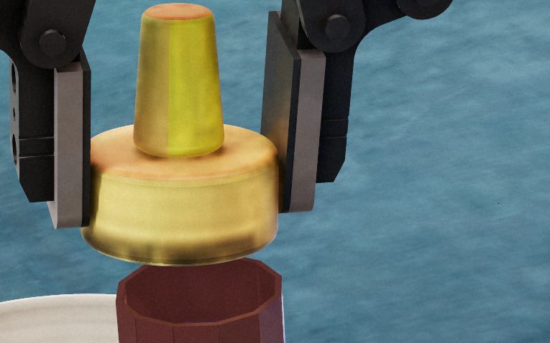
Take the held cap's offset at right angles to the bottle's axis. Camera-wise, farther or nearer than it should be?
Farther
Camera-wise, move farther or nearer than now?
Nearer
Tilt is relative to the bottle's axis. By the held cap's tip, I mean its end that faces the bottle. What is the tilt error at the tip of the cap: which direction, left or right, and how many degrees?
Left, 4°
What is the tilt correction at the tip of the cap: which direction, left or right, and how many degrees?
Right, 4°
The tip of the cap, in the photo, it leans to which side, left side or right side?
left
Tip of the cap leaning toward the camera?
Yes
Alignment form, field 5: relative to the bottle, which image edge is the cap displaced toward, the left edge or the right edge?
Left edge
